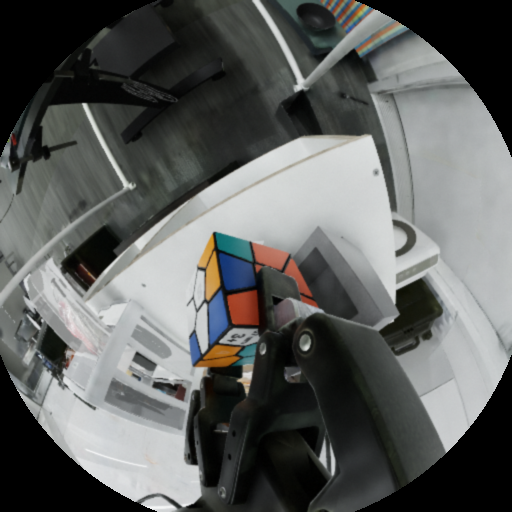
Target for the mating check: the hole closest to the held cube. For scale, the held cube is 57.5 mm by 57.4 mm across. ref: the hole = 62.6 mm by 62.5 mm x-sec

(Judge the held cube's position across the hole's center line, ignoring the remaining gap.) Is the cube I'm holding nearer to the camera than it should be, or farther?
It's farther than it should be.
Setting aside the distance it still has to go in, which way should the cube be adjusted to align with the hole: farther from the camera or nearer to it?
Nearer
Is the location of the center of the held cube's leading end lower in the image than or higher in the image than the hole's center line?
Lower
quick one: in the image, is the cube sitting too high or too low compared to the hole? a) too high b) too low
b
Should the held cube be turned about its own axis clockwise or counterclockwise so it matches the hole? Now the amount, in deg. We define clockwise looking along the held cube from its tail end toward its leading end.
0°
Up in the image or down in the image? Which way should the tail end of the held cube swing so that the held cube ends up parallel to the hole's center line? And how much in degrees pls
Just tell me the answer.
0°
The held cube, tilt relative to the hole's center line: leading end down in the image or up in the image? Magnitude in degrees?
0°
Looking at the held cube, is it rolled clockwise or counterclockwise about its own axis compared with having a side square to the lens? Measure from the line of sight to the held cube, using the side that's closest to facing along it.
Counterclockwise
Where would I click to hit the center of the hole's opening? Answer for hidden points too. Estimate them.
(307, 302)
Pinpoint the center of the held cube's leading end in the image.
(280, 309)
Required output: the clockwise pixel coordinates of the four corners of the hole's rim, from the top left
(315, 246), (359, 312), (297, 355), (273, 294)
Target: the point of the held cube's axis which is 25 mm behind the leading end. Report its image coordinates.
(250, 307)
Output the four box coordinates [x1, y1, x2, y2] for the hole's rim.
[273, 246, 359, 355]
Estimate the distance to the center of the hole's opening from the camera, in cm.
14.8 cm
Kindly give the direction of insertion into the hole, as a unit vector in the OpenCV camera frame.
[0.83, 0.20, 0.52]
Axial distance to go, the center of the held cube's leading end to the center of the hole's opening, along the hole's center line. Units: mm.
24.2 mm
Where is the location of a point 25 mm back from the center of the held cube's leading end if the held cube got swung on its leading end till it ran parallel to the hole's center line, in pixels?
(250, 307)
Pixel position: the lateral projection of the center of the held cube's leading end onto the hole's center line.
(284, 300)
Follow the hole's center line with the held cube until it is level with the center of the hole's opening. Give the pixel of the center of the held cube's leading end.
(304, 310)
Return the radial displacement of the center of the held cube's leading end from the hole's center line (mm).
7.0
